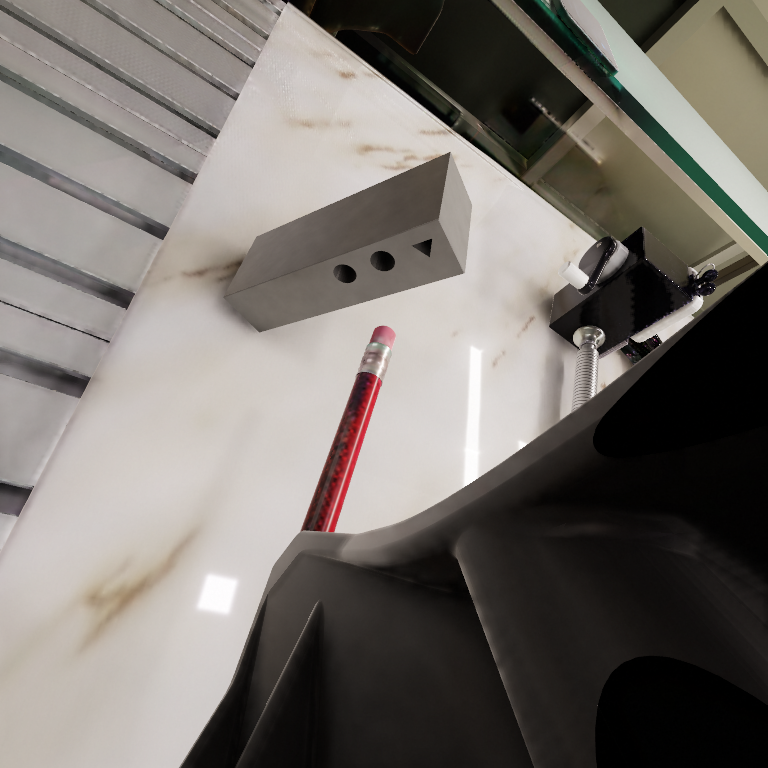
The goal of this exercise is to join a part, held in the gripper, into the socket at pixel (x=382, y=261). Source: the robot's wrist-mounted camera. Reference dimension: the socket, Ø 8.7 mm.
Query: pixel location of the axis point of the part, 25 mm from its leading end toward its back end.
(363,396)
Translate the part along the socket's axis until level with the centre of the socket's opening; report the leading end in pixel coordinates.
(400,266)
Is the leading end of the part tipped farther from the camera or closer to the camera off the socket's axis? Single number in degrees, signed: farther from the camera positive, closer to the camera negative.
0
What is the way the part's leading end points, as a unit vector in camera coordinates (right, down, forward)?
[0.25, -0.79, 0.57]
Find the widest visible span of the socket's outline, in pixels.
25
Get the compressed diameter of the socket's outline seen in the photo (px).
20
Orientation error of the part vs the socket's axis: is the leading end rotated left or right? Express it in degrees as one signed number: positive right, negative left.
4
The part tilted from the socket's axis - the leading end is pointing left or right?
Right
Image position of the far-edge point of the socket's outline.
(380,270)
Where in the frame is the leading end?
(385,331)
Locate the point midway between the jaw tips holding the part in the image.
(308,555)
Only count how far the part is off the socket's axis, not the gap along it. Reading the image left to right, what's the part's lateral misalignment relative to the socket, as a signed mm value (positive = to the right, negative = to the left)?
+7 mm
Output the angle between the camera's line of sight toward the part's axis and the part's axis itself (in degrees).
49
